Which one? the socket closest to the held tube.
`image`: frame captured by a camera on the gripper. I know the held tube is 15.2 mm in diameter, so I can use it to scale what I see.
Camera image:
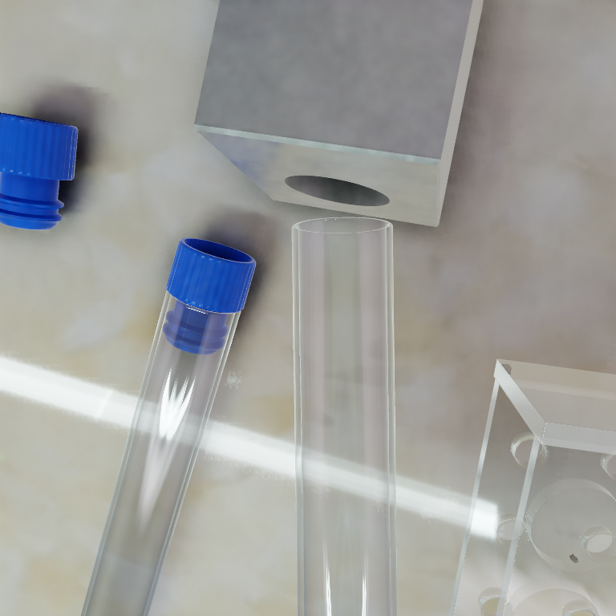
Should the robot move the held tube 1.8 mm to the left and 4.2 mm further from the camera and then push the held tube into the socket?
Not yet. Tilt the held tube's rear end 12° to the left, pivoting on its leading end. Then make that move, and guide it straight in.
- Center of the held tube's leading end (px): (341, 225)
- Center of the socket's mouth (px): (336, 191)
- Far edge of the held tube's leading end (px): (340, 233)
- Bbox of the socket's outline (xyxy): [284, 175, 389, 206]
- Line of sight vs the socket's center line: 78°
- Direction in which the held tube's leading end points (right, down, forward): [-0.01, -1.00, 0.03]
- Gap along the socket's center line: 5.8 mm
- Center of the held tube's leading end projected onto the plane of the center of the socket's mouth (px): (349, 188)
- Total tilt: 12°
